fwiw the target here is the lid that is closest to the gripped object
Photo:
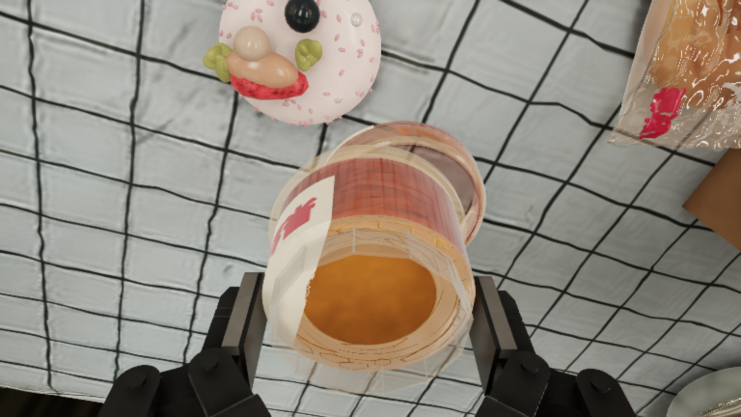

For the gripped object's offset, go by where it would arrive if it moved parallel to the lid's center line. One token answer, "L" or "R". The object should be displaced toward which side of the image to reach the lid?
R
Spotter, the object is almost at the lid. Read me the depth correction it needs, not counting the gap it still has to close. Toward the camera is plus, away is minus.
+3.6 mm
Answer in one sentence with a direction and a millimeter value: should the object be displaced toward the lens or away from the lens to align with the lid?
It should be displaced 3.6 mm toward the lens.
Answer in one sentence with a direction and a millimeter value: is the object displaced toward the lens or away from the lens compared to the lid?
It is displaced 3.6 mm away from the lens.
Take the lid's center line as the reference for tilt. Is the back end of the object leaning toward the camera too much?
Yes
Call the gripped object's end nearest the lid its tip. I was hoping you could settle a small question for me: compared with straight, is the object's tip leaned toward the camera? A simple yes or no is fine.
No
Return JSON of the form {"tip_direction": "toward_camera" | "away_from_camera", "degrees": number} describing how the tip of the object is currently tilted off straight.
{"tip_direction": "away_from_camera", "degrees": 3}
